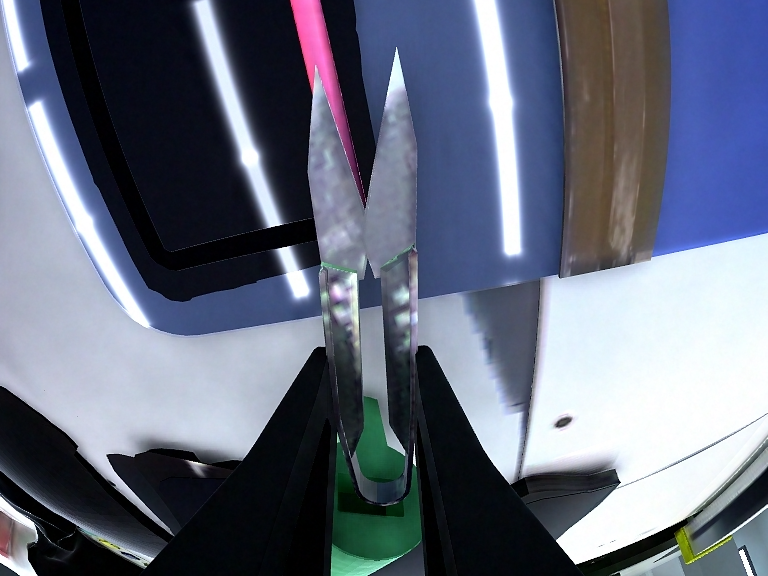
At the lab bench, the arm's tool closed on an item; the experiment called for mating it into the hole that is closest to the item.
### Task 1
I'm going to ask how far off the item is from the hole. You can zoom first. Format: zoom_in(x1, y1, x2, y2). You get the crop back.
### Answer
zoom_in(220, 266, 530, 576)
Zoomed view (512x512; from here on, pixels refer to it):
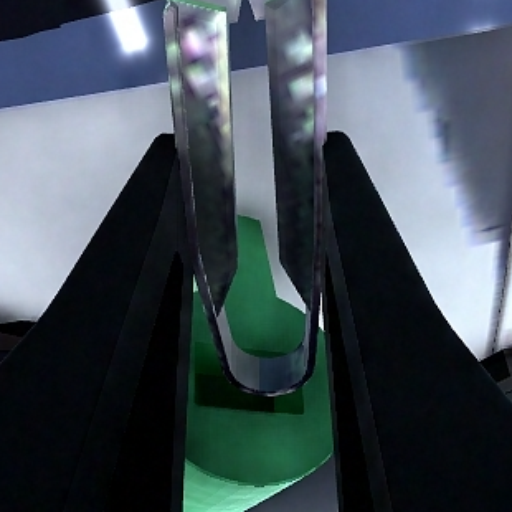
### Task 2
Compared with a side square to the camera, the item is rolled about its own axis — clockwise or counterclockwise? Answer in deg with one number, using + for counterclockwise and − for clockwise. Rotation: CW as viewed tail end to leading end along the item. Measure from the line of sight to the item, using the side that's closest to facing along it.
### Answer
-1.8
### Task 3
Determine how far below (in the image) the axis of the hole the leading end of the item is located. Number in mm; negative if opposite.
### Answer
5
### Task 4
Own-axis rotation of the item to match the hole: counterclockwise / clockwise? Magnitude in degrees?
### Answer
counterclockwise, 4.4°
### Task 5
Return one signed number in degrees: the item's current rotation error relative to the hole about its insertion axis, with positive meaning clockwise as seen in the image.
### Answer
4.4
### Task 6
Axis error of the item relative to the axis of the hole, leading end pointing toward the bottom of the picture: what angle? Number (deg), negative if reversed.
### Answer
12.2
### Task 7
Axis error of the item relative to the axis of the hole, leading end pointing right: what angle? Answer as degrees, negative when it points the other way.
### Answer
22.2
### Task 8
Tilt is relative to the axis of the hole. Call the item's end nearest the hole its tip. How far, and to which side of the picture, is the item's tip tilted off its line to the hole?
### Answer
22.2° to the right
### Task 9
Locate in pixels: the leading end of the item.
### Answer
(270, 379)
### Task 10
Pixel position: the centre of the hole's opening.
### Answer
(249, 379)
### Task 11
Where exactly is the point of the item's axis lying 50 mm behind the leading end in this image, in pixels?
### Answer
(256, 145)
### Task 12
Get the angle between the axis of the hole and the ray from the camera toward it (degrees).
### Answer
30.5°
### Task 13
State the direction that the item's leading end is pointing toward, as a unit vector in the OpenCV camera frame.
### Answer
[0.03, 0.93, 0.37]
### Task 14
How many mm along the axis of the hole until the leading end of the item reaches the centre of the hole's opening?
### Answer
12 mm
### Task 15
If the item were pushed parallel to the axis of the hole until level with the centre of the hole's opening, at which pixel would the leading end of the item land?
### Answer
(248, 401)
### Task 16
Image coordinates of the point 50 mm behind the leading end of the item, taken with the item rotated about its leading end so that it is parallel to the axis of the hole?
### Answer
(414, 214)
